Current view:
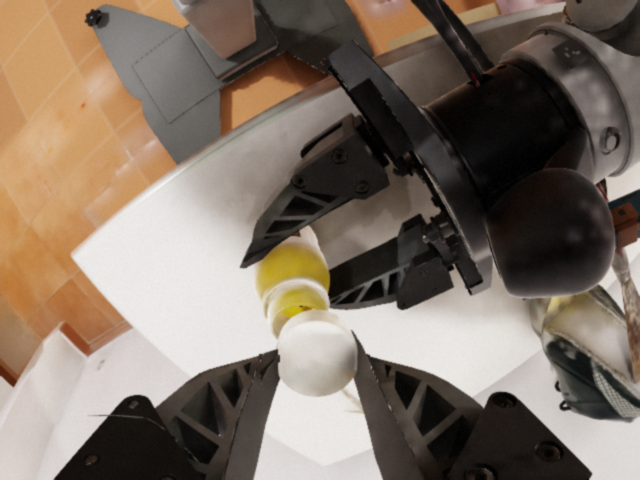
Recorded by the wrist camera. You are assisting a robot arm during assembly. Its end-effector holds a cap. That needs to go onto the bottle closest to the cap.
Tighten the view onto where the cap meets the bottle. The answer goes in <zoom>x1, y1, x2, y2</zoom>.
<zoom>230, 270, 380, 420</zoom>
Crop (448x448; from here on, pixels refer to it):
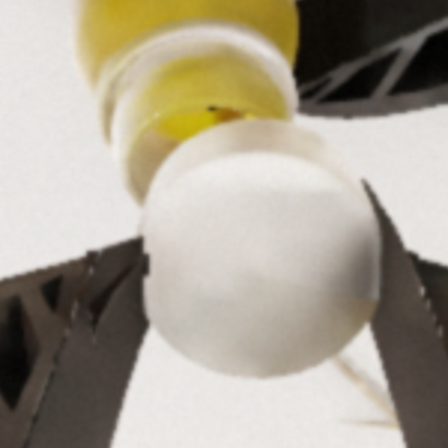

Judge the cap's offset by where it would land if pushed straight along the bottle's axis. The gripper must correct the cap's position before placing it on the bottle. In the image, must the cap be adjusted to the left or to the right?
To the left

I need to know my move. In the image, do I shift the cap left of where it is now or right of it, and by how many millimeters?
Left of it, 4.7 mm

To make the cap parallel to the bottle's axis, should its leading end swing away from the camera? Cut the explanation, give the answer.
No

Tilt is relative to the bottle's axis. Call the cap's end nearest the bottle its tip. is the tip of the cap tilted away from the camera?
yes

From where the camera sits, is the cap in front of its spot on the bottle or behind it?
behind

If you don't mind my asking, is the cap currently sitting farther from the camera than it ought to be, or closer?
farther

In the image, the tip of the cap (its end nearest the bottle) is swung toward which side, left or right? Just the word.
right

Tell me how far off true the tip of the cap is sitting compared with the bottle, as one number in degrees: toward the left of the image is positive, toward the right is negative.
-4.1°

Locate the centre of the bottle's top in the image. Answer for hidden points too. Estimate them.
(212, 172)

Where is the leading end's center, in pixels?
(257, 226)

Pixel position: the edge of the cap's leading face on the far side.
(274, 325)

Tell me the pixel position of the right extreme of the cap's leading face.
(369, 204)

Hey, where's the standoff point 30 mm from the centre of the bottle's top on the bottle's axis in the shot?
(243, 331)

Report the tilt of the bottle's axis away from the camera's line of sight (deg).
42.3

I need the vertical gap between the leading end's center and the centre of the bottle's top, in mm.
11.8

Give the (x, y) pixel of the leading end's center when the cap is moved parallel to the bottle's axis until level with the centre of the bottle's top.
(244, 170)

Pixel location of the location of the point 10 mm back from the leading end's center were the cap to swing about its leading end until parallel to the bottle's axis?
(269, 279)

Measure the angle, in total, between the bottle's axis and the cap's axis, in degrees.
25.9
